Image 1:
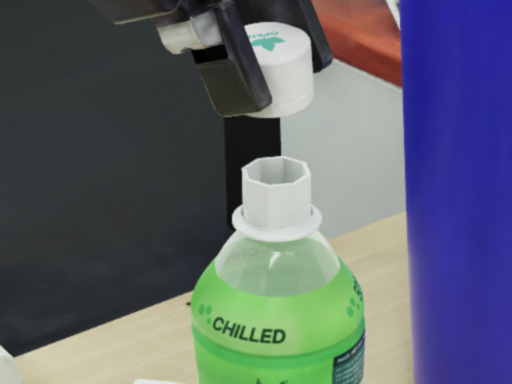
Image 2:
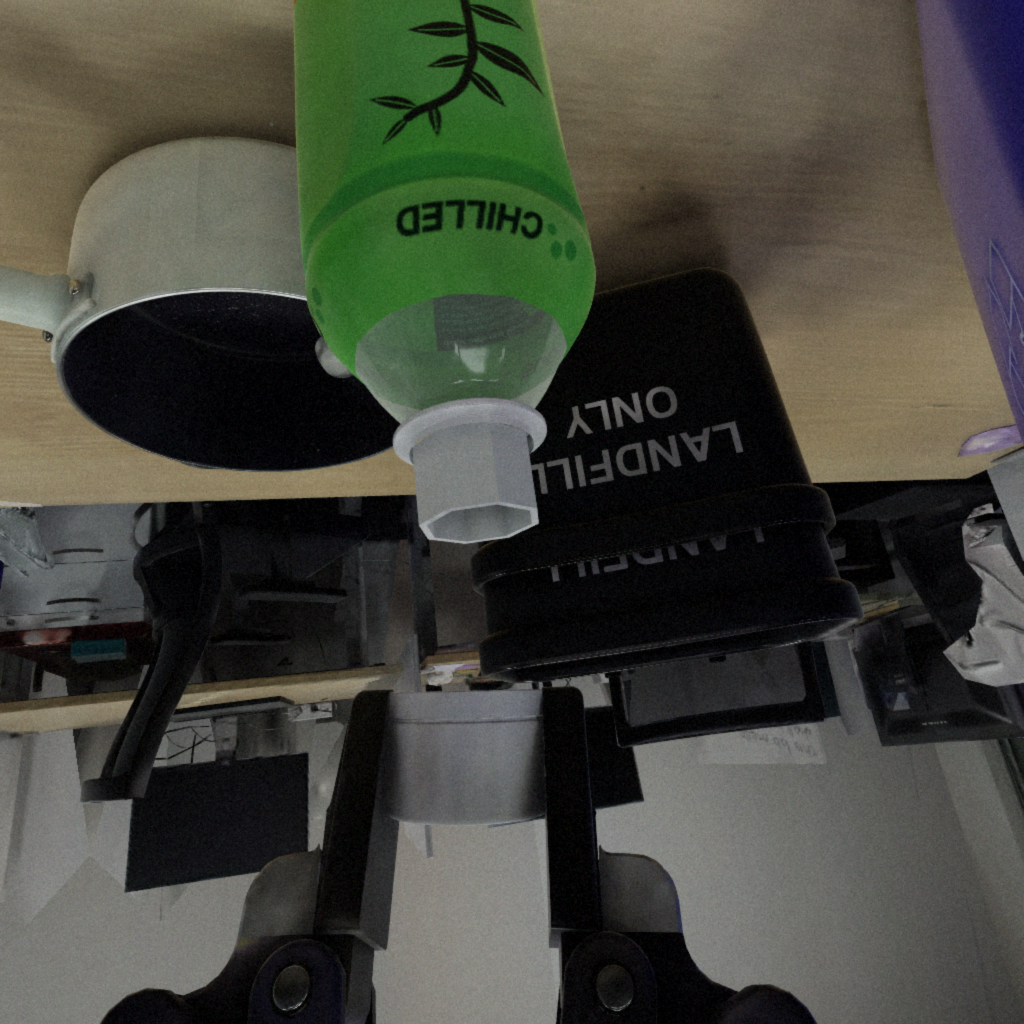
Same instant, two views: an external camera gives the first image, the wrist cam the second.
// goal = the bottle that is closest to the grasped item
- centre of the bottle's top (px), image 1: x=276, y=171
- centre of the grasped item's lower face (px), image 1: x=269, y=95
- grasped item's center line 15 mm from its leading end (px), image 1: x=267, y=56
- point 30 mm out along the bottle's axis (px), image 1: x=275, y=92
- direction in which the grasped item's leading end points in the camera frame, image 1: [0.04, 0.83, 0.56]
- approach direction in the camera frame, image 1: [0.02, 0.89, 0.46]
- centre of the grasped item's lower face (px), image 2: x=469, y=690
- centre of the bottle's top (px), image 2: x=480, y=524
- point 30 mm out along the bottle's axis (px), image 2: x=498, y=677
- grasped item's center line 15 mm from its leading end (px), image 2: x=469, y=776
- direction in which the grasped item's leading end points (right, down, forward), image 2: [-0.02, -0.96, 0.27]
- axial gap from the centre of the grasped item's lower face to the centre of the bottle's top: 31 mm
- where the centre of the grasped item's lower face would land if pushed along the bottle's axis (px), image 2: x=453, y=531
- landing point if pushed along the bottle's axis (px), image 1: x=270, y=178

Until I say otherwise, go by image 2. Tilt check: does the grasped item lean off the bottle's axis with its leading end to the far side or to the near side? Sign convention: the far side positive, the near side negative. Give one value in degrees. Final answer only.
-4

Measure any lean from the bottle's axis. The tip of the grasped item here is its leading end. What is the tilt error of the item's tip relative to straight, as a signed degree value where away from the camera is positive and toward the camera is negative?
-4°

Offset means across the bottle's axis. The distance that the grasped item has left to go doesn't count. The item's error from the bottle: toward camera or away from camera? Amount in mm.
Away from camera, 2 mm.

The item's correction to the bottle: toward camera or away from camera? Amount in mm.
Toward camera, 2 mm.

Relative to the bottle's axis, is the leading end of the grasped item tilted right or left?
right

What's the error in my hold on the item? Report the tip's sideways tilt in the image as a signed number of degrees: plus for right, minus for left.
6°

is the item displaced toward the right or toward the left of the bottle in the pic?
toward the left
